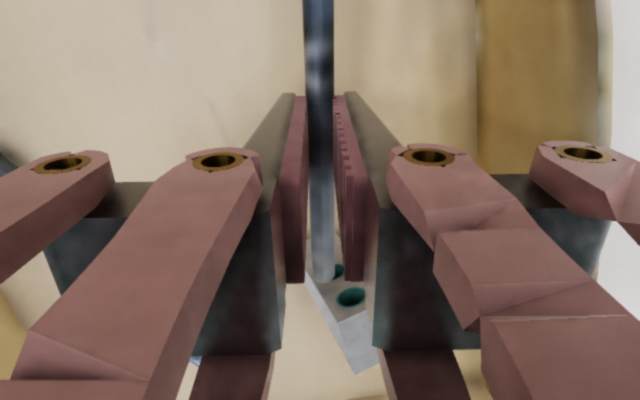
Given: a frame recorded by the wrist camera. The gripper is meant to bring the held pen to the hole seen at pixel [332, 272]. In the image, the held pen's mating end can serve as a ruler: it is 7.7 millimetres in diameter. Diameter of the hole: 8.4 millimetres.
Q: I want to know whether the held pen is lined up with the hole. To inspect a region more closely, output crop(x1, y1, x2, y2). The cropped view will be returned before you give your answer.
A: crop(240, 190, 380, 330)
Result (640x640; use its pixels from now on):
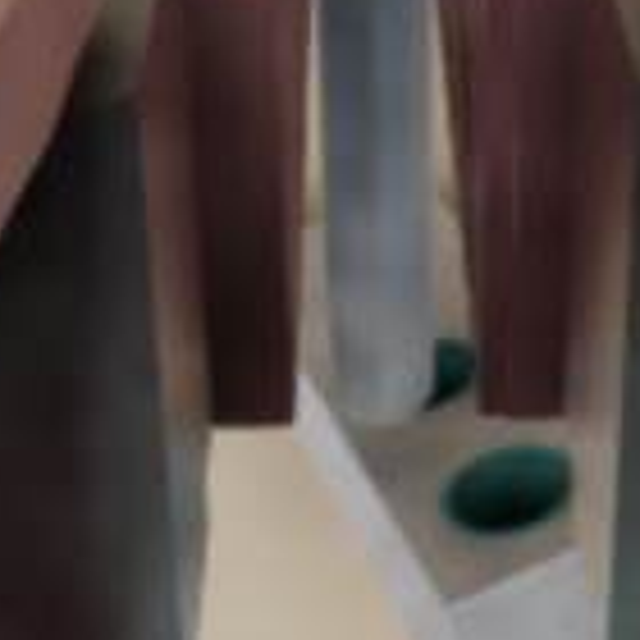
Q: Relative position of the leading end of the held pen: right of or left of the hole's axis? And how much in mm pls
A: left, 3.6 mm
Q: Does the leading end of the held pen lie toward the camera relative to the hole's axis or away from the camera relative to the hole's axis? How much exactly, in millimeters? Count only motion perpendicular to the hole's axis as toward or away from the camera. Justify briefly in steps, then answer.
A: Leading end at (381, 398), hole at (424, 375)
Gap along the axis ≈ 3.3 mm
Pushed straight in, it lands at (393, 435)
Its miss has a component of 46.2 px toward the camera
Scale that way ≈ 7.23 px/mm
Offset = 46.2 / 7.23 = 6.4 mm
Answer: toward, 6.4 mm
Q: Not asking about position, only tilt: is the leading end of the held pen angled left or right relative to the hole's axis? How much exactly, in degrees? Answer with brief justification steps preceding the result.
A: Leading end at (381, 398)
20 mm back along its center line: (376, 161)
If it were straight, that would be at (302, 162)
The difference has a component of 70.9 px right
At about 14.51 px/mm, that's 70.9 / 14.51 = 4.9 mm
Its rear end leans asin(4.9 / 20) = 14° that way, so its leading end points left
Answer: left, 14 degrees
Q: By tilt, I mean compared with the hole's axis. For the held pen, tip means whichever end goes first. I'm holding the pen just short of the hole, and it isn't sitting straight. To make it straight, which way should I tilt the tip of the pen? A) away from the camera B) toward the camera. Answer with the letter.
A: B
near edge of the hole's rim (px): (434, 404)
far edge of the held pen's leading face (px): (373, 367)
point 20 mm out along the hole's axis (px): (352, 151)
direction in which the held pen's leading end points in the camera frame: [0.02, 0.90, 0.44]
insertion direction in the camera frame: [0.28, 0.89, 0.36]
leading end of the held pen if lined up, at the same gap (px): (413, 340)
